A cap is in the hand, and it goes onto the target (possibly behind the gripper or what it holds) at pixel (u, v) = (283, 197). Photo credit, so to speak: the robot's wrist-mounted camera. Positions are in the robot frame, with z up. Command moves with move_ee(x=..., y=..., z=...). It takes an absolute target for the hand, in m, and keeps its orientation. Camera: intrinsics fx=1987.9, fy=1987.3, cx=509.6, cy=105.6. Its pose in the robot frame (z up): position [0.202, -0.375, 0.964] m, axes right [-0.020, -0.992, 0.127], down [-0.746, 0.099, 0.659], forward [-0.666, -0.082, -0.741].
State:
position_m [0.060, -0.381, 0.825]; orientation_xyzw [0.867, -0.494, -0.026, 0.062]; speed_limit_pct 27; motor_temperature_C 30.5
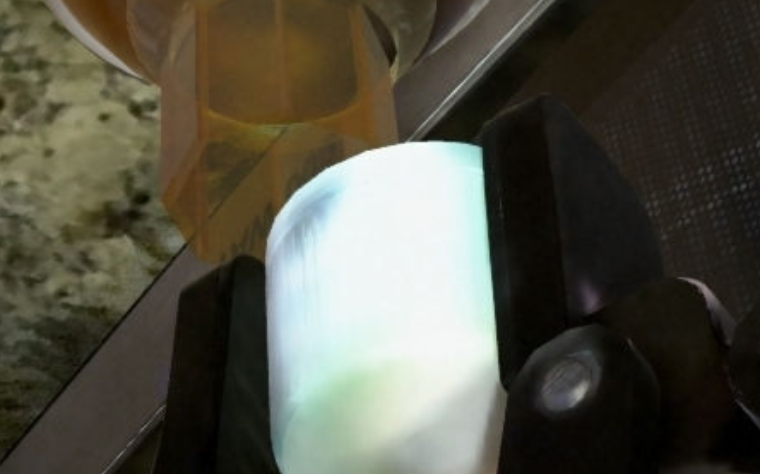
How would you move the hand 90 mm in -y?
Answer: move_ee(x=0.060, y=-0.471, z=0.825)
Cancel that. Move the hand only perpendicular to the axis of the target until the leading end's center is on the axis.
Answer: move_ee(x=0.057, y=-0.368, z=0.825)
